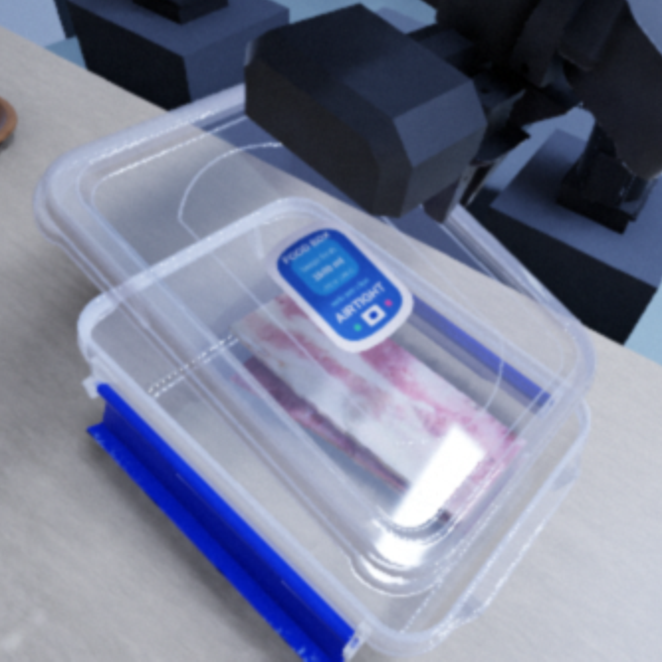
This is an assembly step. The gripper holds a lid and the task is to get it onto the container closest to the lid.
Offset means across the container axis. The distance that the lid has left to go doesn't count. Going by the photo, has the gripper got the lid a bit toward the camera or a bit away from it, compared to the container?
A bit away from the camera, 15 mm.
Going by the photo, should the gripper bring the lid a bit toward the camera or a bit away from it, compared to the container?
A bit toward the camera, 15 mm.
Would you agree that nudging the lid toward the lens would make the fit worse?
No
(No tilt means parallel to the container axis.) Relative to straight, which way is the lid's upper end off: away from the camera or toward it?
Its upper end is off toward the camera.
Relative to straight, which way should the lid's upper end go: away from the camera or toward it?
Its upper end should go away from the camera.
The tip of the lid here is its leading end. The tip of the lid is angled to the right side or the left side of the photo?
It is angled to the left side.
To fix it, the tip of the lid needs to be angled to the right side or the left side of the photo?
It needs to be angled to the right side.
